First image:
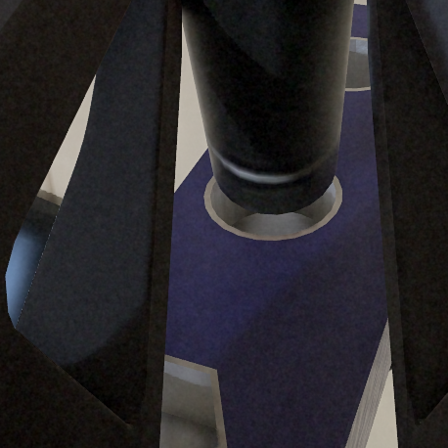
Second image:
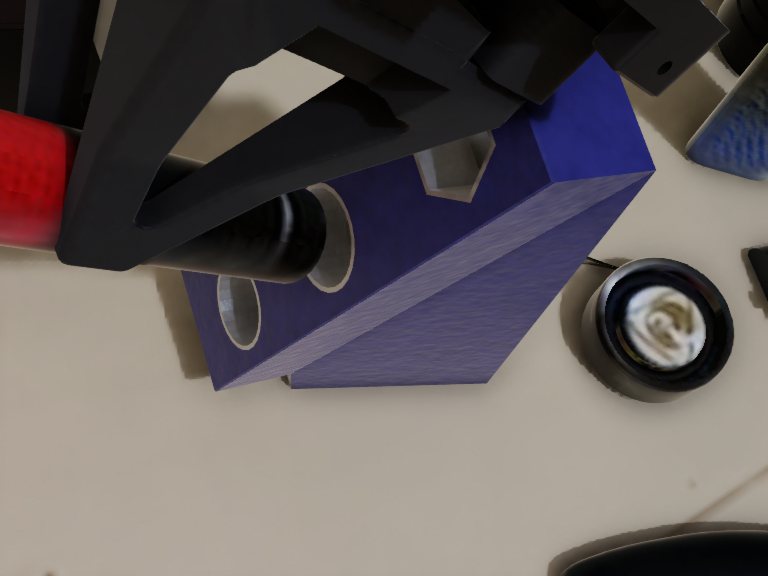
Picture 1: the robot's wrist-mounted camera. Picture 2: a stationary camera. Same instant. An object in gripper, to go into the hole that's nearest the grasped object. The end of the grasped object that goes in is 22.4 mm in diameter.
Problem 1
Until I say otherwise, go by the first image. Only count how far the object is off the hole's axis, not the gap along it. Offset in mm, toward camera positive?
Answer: 2 mm

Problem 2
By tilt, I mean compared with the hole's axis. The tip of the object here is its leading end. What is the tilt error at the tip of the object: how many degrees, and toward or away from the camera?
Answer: 22° away from the camera

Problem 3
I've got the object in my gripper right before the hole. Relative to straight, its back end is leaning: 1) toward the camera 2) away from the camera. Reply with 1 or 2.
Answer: 1

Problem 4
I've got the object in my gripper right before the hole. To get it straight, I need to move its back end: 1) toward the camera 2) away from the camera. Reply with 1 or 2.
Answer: 2
